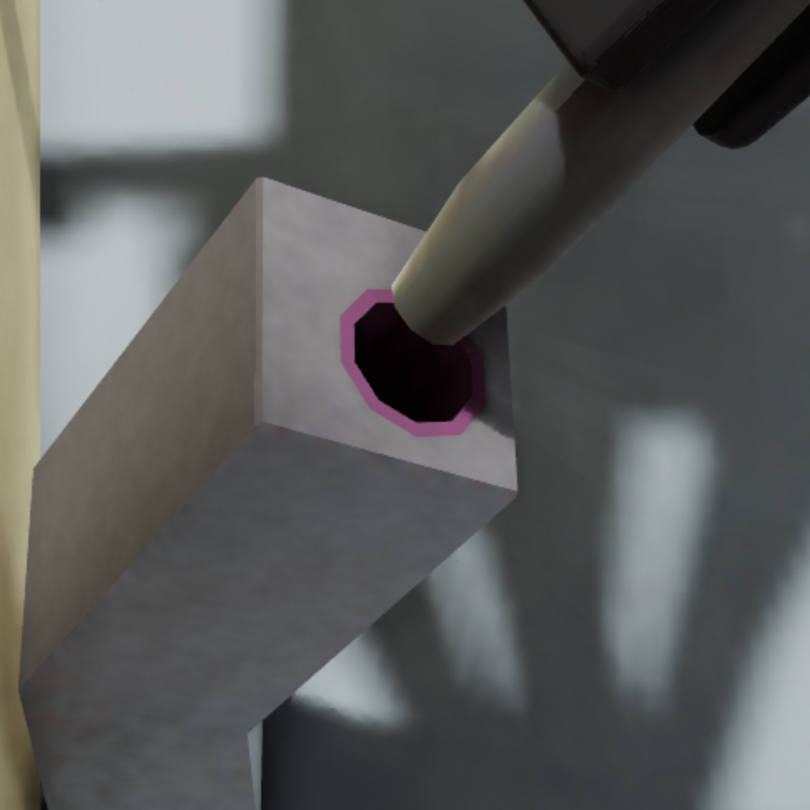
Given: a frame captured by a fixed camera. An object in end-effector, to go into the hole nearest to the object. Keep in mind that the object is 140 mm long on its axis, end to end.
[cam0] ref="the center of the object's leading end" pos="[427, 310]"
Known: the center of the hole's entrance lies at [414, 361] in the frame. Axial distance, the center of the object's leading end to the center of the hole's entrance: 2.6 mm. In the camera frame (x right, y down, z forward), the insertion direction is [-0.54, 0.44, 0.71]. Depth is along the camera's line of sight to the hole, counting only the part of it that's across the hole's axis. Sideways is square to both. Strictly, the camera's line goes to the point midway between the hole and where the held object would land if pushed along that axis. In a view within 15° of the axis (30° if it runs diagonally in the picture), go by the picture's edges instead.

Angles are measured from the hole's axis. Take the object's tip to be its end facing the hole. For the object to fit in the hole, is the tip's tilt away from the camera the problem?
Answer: No
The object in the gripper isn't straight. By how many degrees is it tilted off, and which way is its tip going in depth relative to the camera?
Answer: 9°, tip toward the camera
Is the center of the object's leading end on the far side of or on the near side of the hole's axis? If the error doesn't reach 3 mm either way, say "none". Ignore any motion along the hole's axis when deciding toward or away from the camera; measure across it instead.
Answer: none
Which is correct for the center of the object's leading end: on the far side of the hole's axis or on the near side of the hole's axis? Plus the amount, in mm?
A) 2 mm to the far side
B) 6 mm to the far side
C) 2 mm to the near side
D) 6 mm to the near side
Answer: A
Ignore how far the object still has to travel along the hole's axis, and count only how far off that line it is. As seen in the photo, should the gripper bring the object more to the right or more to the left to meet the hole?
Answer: It should bring it more to the right.
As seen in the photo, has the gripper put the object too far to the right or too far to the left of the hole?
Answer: It has put it too far to the left.
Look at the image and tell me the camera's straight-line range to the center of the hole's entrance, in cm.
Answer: 15.9 cm
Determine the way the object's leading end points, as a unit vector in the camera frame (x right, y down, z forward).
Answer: [-0.60, 0.54, 0.59]
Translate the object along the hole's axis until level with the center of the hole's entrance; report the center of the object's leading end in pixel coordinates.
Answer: [410, 328]
